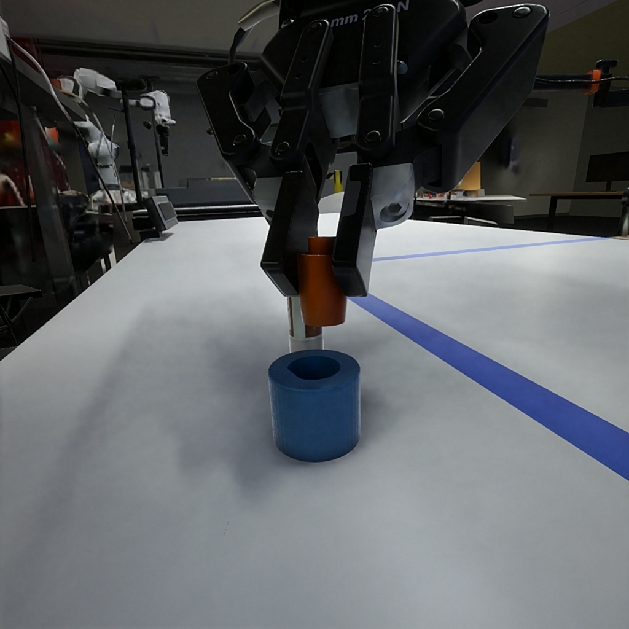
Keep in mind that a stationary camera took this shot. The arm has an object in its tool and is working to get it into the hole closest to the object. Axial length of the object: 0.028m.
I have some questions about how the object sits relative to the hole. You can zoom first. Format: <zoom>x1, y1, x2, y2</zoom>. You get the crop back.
<zoom>210, 180, 470, 440</zoom>
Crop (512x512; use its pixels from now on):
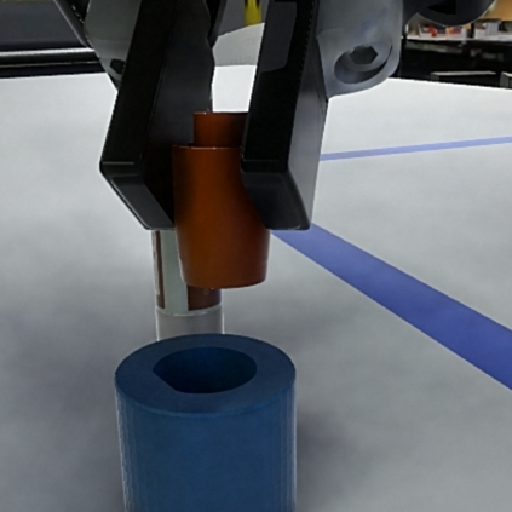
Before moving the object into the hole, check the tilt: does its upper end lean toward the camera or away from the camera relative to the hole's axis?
away
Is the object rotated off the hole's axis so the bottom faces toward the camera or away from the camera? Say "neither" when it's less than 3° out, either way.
toward
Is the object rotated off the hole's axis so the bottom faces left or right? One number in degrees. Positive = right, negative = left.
-1
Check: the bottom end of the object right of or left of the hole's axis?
right
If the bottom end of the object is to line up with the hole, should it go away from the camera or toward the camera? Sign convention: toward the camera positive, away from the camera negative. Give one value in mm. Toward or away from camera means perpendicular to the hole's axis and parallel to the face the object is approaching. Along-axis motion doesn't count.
-0.2
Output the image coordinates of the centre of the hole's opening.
(204, 368)
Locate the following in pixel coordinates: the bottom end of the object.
(224, 278)
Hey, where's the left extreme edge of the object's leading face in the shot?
(180, 279)
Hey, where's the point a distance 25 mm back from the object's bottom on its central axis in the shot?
(221, 132)
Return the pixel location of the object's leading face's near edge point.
(225, 289)
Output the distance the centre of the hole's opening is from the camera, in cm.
13.4 cm
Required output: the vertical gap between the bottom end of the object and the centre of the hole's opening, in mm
17.2 mm
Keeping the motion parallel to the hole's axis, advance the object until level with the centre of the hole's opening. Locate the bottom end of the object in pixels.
(227, 368)
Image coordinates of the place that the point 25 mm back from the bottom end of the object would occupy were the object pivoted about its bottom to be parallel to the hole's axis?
(219, 133)
